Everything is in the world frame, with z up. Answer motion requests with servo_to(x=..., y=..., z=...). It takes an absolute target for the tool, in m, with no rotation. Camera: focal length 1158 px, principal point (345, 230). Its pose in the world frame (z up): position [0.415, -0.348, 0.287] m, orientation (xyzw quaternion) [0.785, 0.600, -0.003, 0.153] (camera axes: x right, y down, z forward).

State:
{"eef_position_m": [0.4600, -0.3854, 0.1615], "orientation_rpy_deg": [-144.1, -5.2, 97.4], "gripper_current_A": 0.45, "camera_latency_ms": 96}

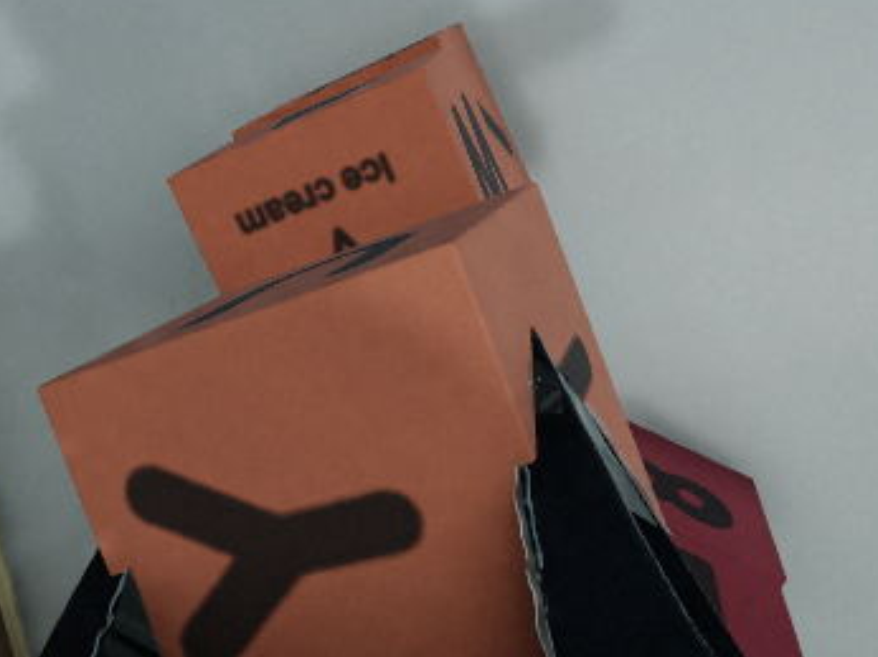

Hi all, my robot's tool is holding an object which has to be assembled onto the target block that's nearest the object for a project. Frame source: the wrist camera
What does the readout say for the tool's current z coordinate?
0.1615
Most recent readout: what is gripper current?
0.45 A
